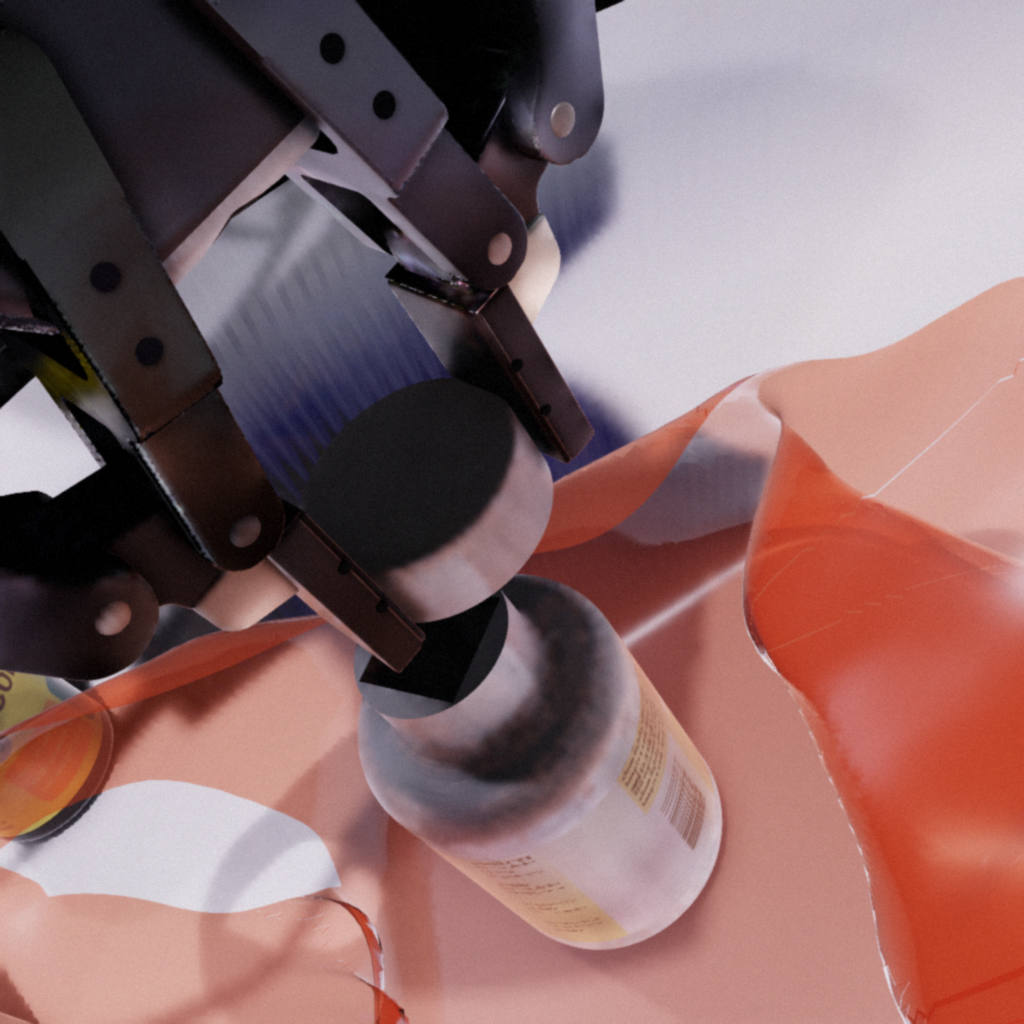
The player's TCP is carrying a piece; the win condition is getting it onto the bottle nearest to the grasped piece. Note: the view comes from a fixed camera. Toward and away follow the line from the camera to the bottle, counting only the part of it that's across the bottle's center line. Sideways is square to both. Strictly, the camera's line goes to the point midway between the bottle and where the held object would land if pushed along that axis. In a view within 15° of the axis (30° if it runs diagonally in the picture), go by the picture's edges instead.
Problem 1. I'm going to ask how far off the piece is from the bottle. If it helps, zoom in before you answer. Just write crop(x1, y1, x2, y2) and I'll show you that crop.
crop(310, 400, 730, 820)
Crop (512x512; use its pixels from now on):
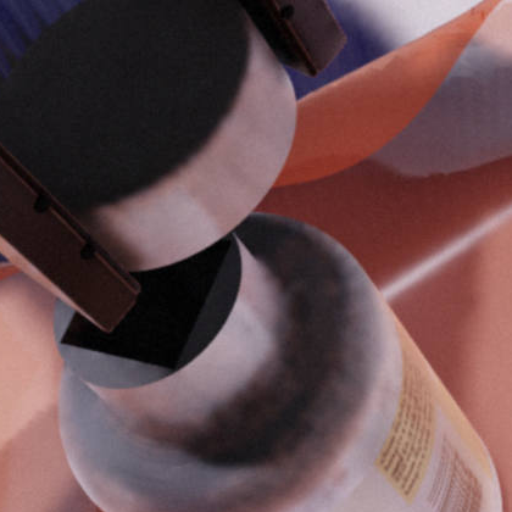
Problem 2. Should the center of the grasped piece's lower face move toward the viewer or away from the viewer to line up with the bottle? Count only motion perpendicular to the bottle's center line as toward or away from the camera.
toward
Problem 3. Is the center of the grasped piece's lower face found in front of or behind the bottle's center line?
behind
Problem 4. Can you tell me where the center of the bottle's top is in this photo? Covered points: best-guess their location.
(145, 291)
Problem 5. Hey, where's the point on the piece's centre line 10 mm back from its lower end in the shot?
(130, 105)
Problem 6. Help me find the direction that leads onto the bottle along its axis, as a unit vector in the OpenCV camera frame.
[0.41, 0.58, 0.71]
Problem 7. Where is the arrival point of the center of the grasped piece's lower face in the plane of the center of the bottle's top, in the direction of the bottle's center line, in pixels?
(221, 217)
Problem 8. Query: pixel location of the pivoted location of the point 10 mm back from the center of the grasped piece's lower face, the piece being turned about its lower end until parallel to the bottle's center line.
(131, 104)
